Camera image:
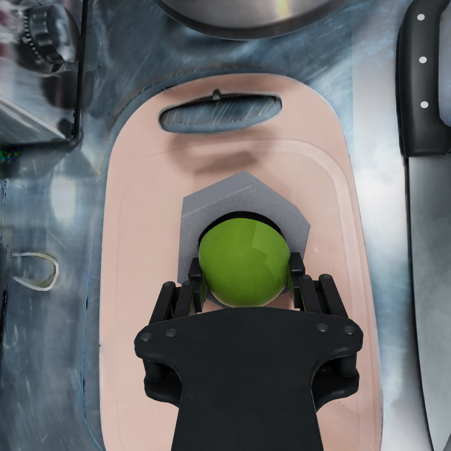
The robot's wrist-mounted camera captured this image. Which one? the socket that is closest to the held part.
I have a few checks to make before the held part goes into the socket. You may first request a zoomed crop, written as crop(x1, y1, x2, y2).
crop(160, 160, 320, 320)
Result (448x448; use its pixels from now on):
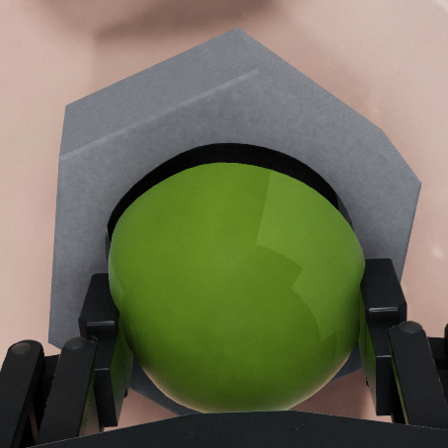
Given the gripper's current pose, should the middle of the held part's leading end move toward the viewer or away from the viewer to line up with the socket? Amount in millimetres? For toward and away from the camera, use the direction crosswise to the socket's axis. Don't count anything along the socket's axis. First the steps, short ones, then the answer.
Leading end at [236, 280], socket at [231, 265]
Gap along the axis ≈ 5.9 mm
Pushed straight in, it lands at [233, 267]
Its miss has a component of 2.1 px away from the viewer
Scale that way ≈ 4.1 px/mm
Offset = 2.1 / 4.1 = 0.5 mm
Answer: 0.5 mm toward
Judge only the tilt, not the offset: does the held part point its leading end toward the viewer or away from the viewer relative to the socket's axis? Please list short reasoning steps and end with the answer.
Leading end at [236, 280]
20 mm back along its center line: [230, 338]
If it were straight, that would be at [249, 331]
The difference has a component of 4.0 px away from the viewer
At about 4.47 px/mm, that's 4.0 / 4.47 = 0.9 mm
Its back end leans asin(0.9 / 20) = 3° that way, so its leading end points toward the viewer
Answer: Toward
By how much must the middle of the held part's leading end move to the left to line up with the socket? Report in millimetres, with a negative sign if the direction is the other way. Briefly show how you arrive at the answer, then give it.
Leading end at [236, 280], socket at [231, 265]
Gap along the axis ≈ 5.9 mm
Pushed straight in, it lands at [233, 267]
Its miss has a component of 1.9 px to the right
Scale that way ≈ 4.66 px/mm
Offset = 1.9 / 4.66 = 0.4 mm
Answer: 0.4
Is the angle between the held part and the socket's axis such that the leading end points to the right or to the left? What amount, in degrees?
11° right
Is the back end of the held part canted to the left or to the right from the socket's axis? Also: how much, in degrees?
11° left
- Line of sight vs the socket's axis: 29°
